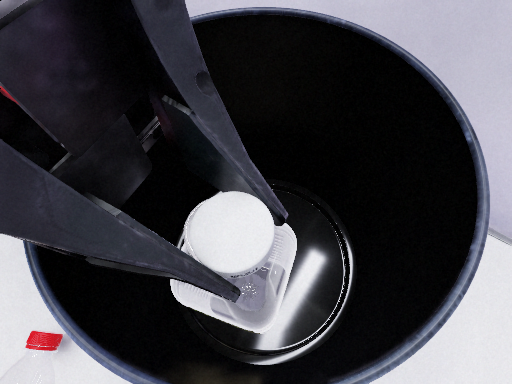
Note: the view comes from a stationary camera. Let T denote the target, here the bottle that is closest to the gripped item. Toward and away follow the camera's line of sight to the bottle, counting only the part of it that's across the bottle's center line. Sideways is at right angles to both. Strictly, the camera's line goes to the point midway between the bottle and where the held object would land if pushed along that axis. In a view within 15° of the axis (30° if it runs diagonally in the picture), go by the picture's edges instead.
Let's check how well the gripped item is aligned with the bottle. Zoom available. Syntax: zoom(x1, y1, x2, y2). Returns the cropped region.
zoom(130, 150, 340, 360)
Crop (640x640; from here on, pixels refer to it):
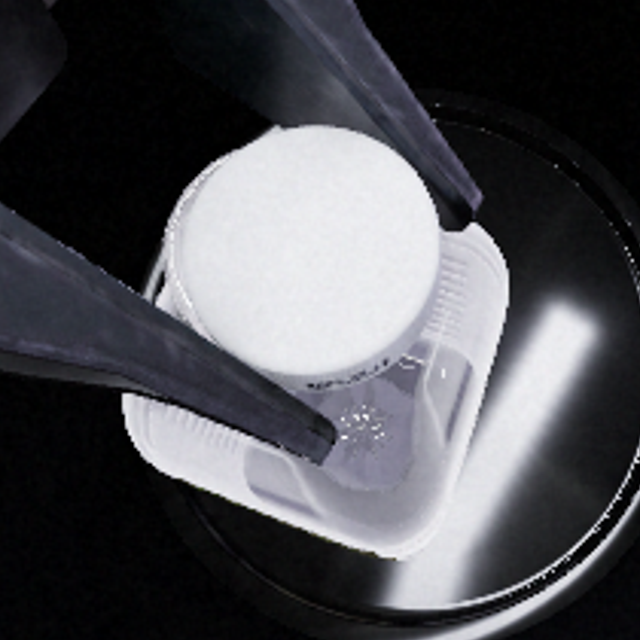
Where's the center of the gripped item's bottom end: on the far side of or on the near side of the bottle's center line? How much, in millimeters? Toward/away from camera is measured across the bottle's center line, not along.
Near side, 8.6 mm
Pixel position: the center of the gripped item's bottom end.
(319, 266)
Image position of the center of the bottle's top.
(270, 235)
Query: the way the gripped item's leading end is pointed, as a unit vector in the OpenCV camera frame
[0.06, 0.44, 0.89]
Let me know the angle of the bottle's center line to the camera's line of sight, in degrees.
22°
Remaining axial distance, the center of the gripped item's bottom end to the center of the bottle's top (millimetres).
0.3 mm
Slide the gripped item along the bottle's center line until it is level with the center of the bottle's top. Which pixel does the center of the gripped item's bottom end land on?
(319, 266)
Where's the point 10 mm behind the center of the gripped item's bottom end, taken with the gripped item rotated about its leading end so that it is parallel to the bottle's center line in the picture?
(311, 245)
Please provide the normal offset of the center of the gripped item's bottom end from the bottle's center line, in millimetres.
10.1 mm
